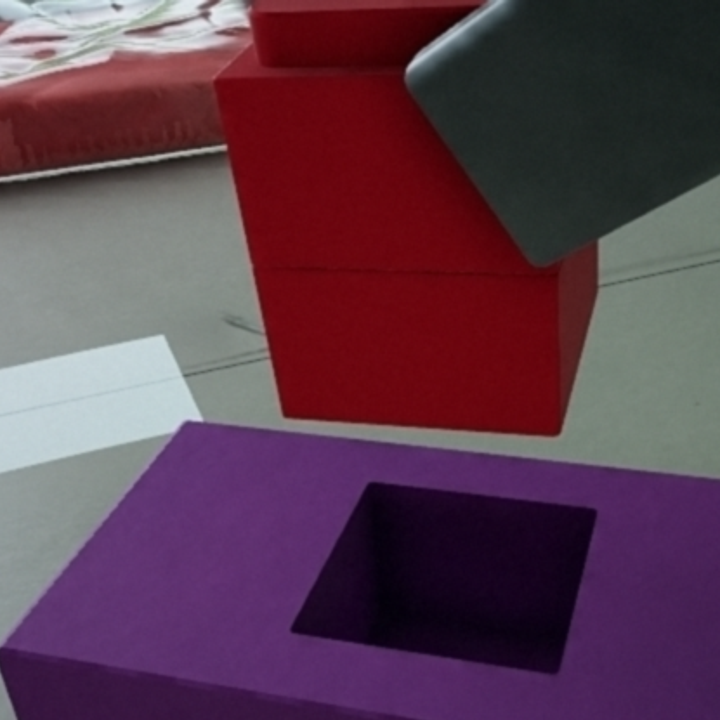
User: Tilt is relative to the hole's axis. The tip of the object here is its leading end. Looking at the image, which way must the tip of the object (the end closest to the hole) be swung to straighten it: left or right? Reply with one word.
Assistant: left
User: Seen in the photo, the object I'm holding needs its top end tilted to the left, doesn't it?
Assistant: No
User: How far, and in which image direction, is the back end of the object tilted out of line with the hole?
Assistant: 2.9° to the left
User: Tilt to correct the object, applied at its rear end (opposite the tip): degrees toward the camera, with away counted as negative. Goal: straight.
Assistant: -3.4°
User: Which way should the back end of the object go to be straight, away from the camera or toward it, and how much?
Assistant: Away from the camera, 3.4 degrees.
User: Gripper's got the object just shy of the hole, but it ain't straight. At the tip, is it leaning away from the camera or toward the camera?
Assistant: Away
